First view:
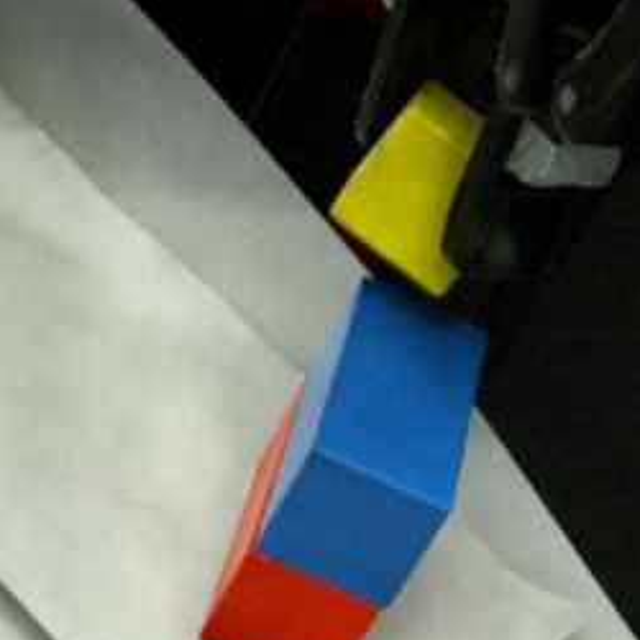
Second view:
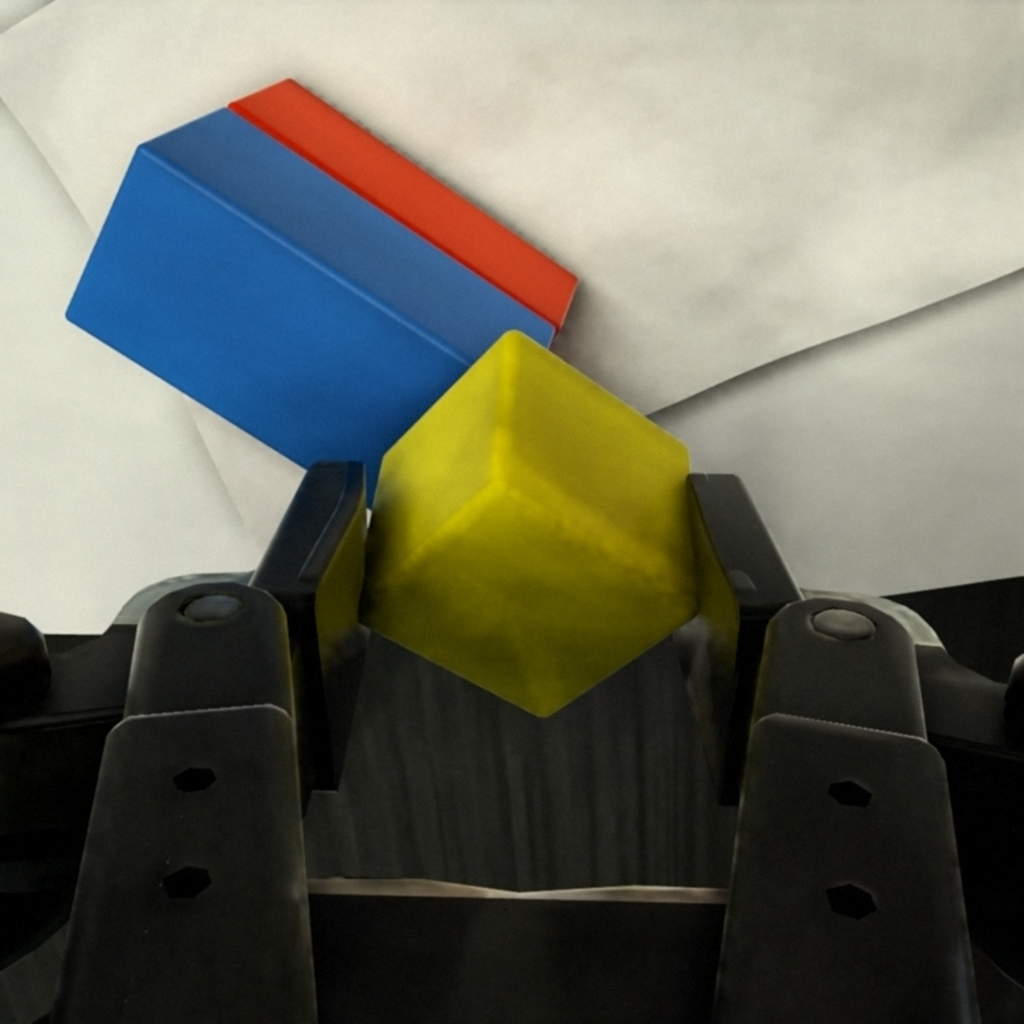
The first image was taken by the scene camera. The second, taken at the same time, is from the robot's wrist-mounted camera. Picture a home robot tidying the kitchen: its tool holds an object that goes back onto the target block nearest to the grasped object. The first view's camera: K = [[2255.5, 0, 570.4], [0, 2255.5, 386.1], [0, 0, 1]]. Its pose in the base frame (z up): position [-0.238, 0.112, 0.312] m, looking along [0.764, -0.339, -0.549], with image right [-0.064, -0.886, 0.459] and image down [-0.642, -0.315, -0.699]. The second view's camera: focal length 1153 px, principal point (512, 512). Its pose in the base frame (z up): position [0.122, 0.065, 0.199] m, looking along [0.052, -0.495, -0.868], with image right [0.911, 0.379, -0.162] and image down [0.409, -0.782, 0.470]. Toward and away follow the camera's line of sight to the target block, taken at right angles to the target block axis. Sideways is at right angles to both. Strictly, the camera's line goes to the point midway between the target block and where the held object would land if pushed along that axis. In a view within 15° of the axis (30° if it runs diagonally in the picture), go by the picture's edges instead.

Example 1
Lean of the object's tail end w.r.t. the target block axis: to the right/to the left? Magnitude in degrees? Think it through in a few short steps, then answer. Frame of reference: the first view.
Leading end at (392, 239)
20 mm back along its center line: (452, 164)
If it were straight, that would be at (434, 164)
The difference has a component of 15.2 px to the right
At about 5.11 px/mm, that's 15.2 / 5.11 = 3.0 mm
Its tail end leans asin(3.0 / 20) = 9° that way, so its leading end points to the left
Final answer: right, 9°
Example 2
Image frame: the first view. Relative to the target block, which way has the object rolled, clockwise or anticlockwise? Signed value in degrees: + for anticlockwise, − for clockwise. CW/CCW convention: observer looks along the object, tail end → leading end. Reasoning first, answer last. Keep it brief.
Across its leading end, its midline runs from (337, 196) to (446, 281)
Matched to the target block, that would run from (336, 199) to (447, 278)
So it's rolled about 8° clockwise
Final answer: -8
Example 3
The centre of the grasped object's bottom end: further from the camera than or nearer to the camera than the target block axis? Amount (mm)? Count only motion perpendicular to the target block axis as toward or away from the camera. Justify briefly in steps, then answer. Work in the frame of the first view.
The first view: leading end at (392, 239), target block at (406, 385)
The second view: leading end at (534, 449), target block at (290, 359)
Let g be the gap along the axis, d the offset away from the first view's camera, and s the offset to the right in the first view
s ≈ -16.9 mm
In the first view it looks 23.7 mm out along the axis: 0.81 g + 0.58 d + 0.01 s = 23.7
In the second view it looks 29.6 mm across the axis (right is positive): 1.0 d + 0.05 s = 29.6
Solving: g = 7.7 mm, d = 30.4 mm
Final answer: further, 30.4 mm
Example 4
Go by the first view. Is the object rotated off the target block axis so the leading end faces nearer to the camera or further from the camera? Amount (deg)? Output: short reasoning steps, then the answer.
If it were straight, the object would be seen about 58° from end-on
It's seen about 72° from end-on
Its tail end leans 72 - 58 = 14° further from the camera, so its leading end points nearer to the camera
Final answer: nearer, 14°
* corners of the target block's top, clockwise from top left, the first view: (364, 271), (490, 331), (453, 512), (311, 447)
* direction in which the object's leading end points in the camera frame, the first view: [-0.62, 0.72, 0.30]
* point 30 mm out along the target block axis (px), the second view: (201, 455)
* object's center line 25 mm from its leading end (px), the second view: (523, 599)
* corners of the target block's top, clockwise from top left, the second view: (136, 139), (531, 400), (424, 549), (58, 319)
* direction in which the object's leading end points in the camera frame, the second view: [0.06, -0.70, 0.71]
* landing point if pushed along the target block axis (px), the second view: (543, 425)
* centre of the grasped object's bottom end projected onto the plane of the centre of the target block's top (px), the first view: (376, 267)
